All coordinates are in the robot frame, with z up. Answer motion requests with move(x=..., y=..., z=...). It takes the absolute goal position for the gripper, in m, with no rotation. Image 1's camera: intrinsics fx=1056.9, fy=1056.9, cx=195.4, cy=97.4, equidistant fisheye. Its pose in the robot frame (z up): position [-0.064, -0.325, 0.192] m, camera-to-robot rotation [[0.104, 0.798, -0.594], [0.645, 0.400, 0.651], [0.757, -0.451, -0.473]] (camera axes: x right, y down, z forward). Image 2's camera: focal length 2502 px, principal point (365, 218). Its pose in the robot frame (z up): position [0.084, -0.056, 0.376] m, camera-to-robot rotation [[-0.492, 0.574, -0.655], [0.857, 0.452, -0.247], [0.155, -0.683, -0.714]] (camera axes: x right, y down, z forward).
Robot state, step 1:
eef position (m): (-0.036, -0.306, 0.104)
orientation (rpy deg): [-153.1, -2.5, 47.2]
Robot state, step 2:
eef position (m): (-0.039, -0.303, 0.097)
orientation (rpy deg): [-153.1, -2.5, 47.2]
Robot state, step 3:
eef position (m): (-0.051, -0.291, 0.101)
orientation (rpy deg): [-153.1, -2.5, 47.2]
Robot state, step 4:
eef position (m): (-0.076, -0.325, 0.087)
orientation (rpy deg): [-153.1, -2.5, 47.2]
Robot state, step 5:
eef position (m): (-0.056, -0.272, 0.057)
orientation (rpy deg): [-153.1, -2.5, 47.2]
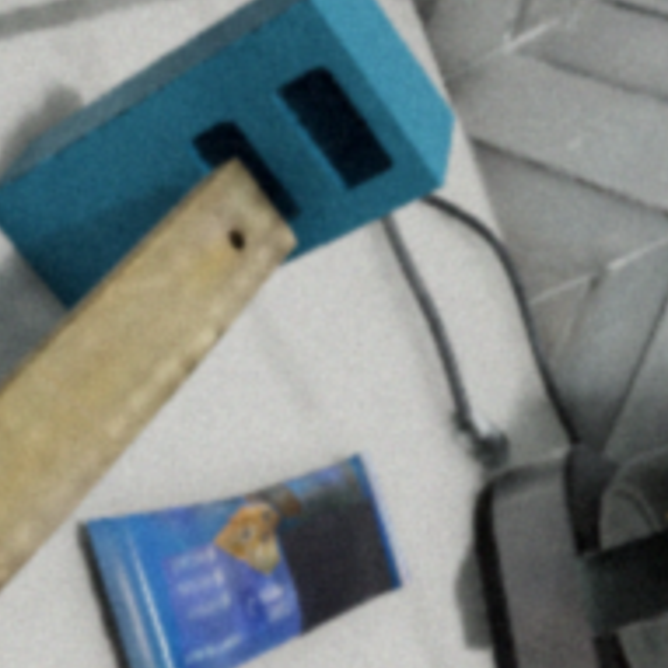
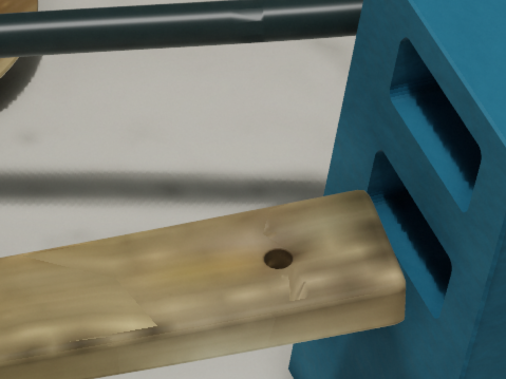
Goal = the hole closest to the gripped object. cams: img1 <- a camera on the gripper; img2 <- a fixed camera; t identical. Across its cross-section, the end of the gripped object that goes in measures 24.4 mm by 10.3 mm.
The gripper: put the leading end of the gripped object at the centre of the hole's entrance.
move(x=-0.064, y=-0.272, z=0.055)
